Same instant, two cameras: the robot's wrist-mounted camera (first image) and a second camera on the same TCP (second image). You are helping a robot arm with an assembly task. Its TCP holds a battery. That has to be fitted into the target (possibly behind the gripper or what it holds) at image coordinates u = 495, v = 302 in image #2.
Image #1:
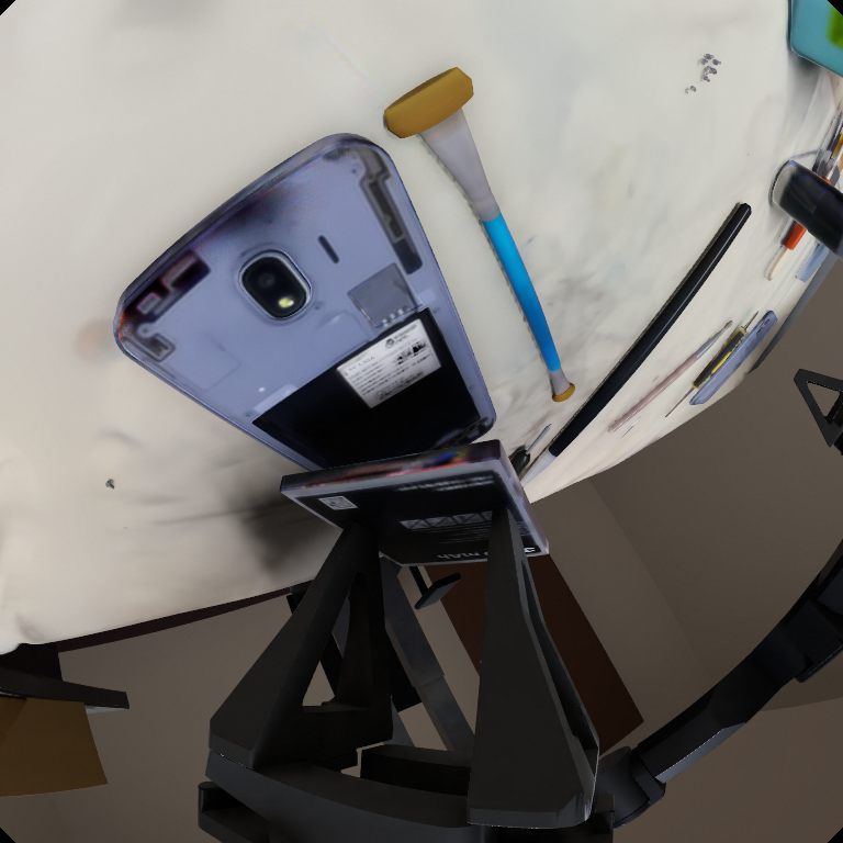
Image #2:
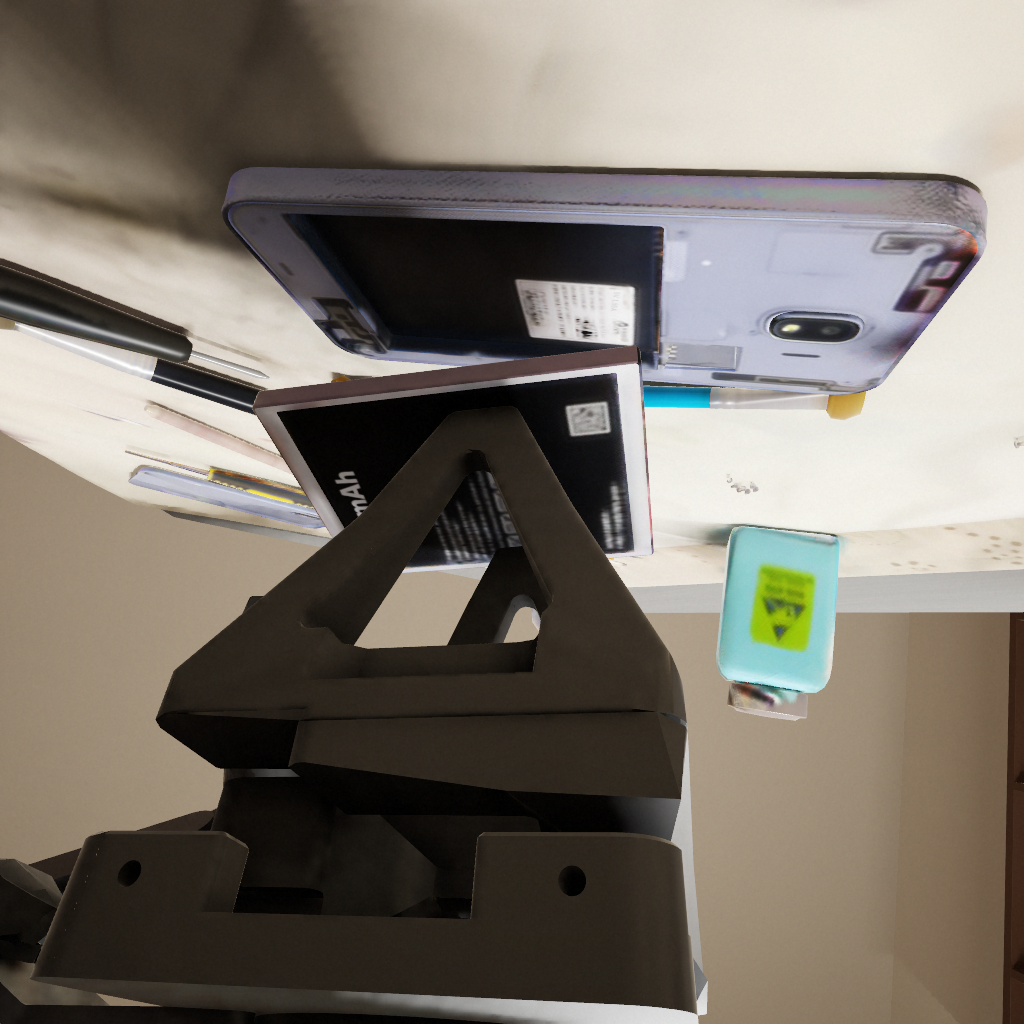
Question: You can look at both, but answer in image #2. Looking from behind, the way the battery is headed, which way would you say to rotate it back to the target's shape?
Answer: Clockwise.
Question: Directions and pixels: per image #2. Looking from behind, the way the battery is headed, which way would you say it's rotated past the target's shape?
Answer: Counterclockwise.
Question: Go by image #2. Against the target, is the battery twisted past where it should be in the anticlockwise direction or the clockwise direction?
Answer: anticlockwise
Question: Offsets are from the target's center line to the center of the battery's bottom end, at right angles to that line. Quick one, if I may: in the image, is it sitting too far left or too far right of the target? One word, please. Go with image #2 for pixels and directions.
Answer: right
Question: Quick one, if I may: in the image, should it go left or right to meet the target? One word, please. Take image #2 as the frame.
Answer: left
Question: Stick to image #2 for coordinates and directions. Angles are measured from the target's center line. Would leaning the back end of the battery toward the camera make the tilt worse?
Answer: Yes
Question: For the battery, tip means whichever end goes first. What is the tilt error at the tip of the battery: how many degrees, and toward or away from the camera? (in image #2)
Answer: 28° away from the camera
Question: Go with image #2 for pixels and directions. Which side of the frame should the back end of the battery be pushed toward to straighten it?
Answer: Left
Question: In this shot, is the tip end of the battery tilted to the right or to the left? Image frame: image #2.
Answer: It's tilted to the left.
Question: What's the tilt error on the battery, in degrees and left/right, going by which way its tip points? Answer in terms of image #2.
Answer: 3° left
